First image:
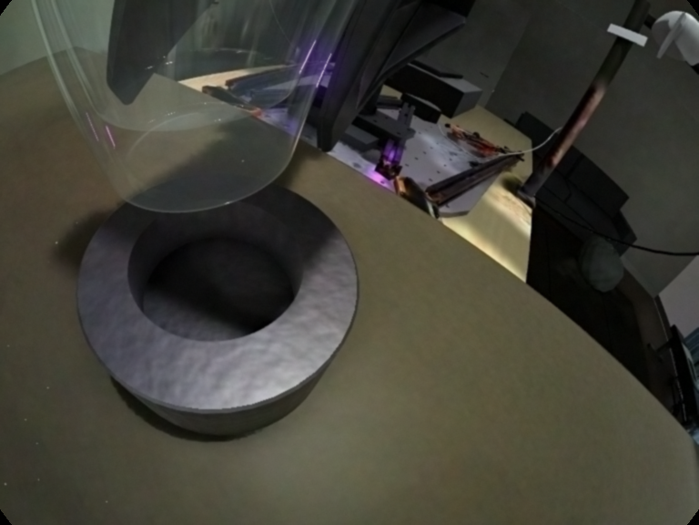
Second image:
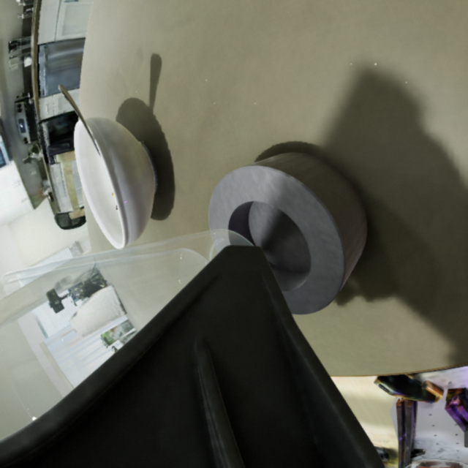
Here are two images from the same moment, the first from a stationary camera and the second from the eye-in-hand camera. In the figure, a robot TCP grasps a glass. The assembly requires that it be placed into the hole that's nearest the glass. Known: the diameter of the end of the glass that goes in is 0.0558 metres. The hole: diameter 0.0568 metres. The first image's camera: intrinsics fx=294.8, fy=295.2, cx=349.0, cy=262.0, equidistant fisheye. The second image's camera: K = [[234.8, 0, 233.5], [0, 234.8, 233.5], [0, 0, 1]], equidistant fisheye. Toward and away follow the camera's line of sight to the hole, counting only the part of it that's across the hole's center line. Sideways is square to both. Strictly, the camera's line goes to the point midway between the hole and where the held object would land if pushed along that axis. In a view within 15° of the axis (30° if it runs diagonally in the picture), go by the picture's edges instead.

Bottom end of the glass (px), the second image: (238, 280)
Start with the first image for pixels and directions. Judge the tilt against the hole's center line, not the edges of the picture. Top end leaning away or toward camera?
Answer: toward
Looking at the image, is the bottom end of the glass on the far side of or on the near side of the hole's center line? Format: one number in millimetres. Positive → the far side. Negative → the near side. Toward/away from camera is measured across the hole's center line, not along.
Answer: 9.5
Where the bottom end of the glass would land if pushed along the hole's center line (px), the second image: (278, 247)
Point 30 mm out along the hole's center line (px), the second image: (228, 278)
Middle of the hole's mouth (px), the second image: (265, 249)
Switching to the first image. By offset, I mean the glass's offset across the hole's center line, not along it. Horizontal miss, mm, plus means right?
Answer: -3.5 mm
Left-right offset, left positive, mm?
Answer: 3.5 mm
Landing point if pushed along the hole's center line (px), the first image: (202, 235)
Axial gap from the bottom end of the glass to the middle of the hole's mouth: 32.5 mm
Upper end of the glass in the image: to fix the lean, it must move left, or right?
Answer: right
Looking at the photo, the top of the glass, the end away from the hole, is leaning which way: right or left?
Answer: left
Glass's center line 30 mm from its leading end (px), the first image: (196, 32)
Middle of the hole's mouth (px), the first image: (214, 256)
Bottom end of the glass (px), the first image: (199, 147)
